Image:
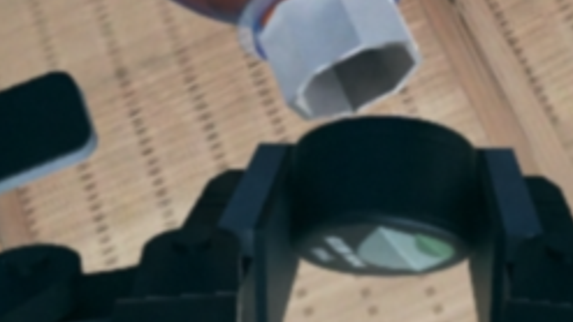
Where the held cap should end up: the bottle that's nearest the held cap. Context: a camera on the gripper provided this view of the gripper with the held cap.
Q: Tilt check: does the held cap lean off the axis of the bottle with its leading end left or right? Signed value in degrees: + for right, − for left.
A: 23
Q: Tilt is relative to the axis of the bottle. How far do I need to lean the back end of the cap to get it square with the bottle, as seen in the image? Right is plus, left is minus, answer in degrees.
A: 23°
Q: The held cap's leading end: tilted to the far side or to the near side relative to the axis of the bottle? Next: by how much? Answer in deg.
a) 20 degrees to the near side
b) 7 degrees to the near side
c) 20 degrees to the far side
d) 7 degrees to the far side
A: d
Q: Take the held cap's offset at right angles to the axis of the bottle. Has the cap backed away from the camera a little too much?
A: Yes
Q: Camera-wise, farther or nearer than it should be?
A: Farther
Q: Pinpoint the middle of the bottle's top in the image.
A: (357, 82)
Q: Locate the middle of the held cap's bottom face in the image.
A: (384, 154)
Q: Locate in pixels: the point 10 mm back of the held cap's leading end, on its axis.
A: (383, 210)
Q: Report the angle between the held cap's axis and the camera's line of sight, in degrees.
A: 66
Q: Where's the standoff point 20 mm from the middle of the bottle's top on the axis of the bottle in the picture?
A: (404, 184)
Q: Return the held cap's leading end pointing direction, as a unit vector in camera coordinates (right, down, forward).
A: [0.01, -0.88, 0.47]
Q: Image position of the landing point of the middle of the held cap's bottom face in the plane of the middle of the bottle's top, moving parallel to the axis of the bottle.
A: (354, 89)
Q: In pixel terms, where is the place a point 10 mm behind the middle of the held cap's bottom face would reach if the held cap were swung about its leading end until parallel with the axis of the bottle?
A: (408, 207)
